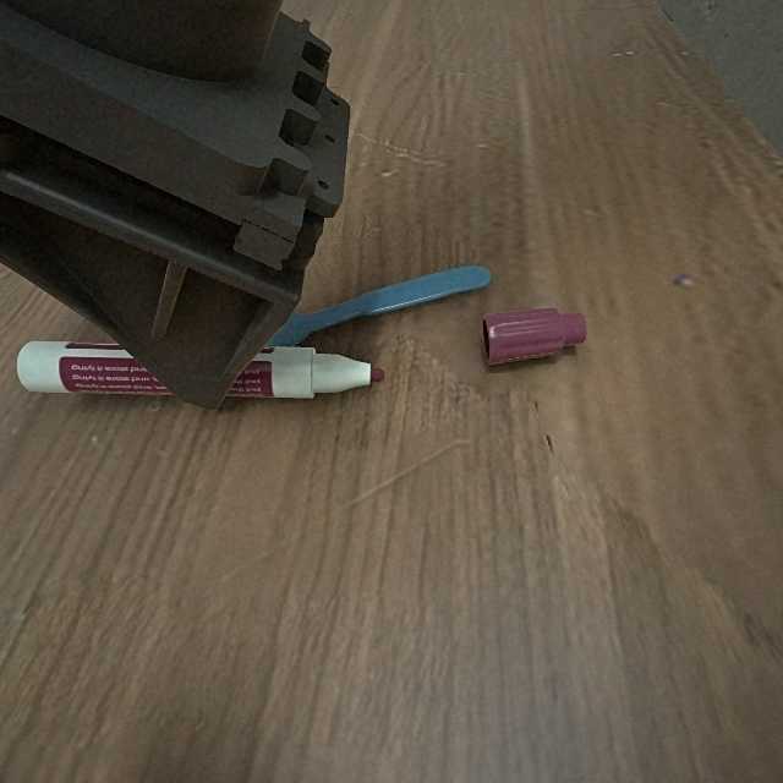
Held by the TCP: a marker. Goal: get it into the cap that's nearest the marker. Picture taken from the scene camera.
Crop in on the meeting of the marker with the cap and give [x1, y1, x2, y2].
[290, 210, 570, 490]
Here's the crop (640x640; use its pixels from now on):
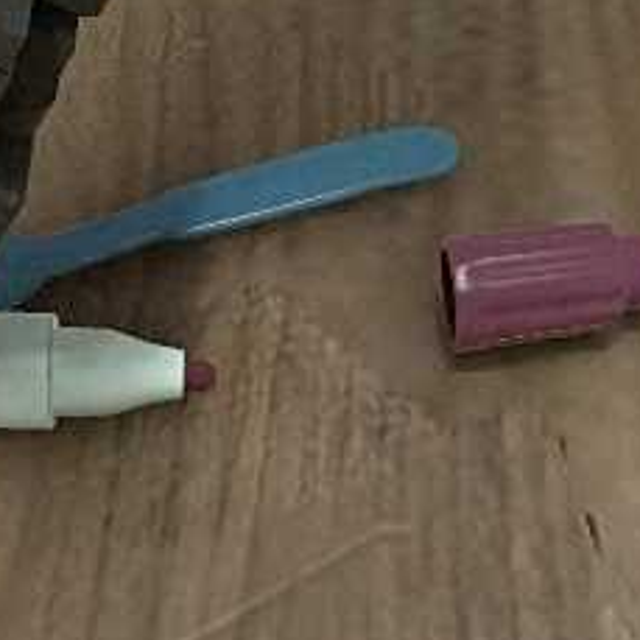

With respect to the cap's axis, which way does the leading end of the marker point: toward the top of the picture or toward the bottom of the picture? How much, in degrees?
down, 8.5 degrees

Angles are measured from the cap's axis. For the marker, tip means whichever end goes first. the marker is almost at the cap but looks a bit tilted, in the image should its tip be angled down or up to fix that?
its tip should be angled up.

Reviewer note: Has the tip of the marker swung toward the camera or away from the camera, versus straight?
The tip has swung 9.0° away from the camera.

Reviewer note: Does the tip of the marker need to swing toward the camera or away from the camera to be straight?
The tip needs to swing 9.0° toward the camera.

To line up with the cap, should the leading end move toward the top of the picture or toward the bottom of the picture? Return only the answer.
up

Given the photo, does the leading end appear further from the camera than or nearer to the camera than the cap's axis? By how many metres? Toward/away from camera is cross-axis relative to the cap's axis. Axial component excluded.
Hard to tell from this view: probably between 0.011 m nearer and 0.005 m further. I'd look again from closer, or from another side.

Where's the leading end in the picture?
[215, 374]

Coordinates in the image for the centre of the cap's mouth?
[448, 295]

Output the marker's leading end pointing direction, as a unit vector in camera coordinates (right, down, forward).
[1.00, 0.02, 0.07]

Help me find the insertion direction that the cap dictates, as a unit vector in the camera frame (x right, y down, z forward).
[0.99, -0.12, -0.09]

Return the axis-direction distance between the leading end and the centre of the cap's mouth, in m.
0.036 m

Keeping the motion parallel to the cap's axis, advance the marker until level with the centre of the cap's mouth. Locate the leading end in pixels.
[452, 345]
